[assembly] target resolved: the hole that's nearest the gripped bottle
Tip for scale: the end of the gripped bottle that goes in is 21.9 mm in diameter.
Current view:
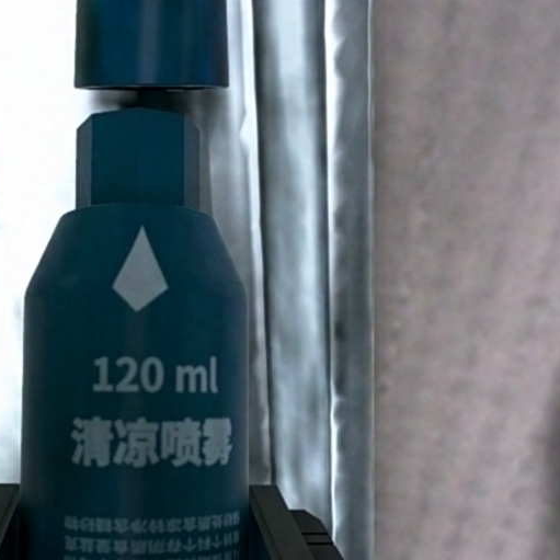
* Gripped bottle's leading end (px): (137, 129)
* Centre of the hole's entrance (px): (151, 88)
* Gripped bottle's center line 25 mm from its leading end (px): (136, 258)
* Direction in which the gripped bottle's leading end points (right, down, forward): [0.01, -1.00, 0.07]
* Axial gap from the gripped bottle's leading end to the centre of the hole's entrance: 7 mm
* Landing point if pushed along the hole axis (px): (137, 88)
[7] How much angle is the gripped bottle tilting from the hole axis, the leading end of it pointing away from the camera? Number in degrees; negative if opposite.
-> 20
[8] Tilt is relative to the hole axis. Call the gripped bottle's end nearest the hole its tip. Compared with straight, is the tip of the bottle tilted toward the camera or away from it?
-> The tip is tilted 20° away from the camera.
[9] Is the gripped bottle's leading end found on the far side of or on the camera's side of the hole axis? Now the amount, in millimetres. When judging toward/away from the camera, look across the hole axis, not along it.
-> Unclear from this view: somewhere between 9 mm to the camera's side and 16 mm to the far side. A closer look or another angle would help.
